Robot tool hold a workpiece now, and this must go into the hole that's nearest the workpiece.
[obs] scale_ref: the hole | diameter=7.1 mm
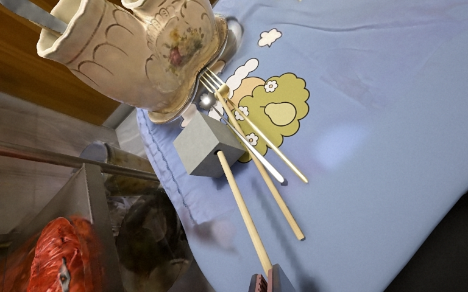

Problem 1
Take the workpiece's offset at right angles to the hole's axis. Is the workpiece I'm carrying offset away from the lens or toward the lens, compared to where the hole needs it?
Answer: It's offset toward the lens.
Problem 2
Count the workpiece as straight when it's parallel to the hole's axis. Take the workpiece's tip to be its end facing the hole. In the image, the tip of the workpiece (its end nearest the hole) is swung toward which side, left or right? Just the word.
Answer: right
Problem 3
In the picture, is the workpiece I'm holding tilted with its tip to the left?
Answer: No
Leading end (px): (219, 152)
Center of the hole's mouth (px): (217, 152)
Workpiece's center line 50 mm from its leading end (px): (240, 201)
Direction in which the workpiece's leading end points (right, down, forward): [-0.37, -0.76, 0.53]
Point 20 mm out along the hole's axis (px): (226, 167)
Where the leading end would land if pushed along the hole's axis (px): (214, 144)
